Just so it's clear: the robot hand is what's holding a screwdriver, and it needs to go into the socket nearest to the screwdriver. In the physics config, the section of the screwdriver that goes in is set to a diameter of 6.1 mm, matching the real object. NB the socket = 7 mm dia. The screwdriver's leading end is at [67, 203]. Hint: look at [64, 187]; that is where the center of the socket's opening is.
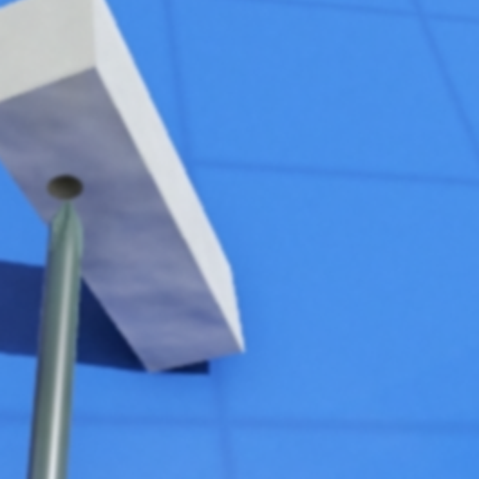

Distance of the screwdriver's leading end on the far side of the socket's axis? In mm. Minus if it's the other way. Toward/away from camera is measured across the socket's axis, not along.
-6.3
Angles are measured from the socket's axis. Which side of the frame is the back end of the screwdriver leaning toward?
Left
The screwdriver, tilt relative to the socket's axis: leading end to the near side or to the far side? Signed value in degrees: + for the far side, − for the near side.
-8.6
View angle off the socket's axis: 46.6°
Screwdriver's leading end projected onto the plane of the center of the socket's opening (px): [67, 164]
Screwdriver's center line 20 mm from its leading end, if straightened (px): [69, 293]
